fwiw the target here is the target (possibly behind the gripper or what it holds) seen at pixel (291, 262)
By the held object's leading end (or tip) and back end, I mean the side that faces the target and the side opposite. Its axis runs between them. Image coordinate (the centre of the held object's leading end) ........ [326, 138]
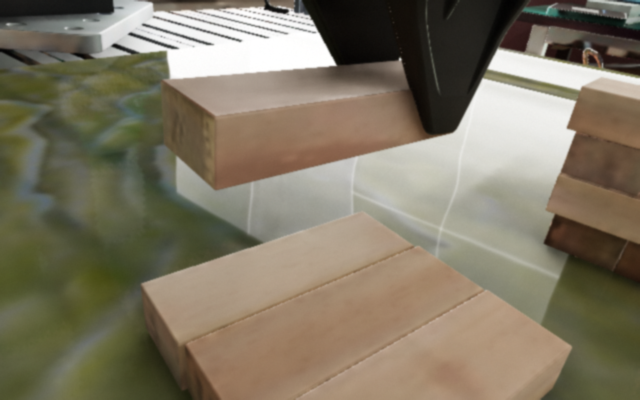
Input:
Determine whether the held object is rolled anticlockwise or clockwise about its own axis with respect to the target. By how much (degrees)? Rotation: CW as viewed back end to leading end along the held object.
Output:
2° anticlockwise
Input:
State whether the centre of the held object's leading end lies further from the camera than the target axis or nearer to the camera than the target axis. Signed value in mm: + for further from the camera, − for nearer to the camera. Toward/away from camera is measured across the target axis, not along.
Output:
6.7
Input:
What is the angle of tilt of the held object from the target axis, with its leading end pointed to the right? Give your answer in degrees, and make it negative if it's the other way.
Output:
-1
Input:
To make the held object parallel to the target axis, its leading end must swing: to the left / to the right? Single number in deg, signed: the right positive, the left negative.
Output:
1
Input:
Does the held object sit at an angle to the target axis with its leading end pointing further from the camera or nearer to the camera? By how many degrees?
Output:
0°
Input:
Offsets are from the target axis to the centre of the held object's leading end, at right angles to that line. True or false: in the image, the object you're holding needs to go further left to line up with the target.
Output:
True
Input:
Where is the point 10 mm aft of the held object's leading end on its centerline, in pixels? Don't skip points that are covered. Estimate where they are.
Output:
[330, 100]
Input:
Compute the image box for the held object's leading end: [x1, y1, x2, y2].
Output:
[163, 106, 454, 191]
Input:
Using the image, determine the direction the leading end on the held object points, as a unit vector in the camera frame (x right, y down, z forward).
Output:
[-0.11, 0.87, 0.49]
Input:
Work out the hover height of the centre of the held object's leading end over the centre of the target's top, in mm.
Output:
34.6
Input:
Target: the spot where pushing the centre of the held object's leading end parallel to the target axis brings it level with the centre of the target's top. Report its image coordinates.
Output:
[314, 250]
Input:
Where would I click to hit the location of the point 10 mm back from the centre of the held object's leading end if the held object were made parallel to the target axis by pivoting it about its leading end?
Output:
[330, 100]
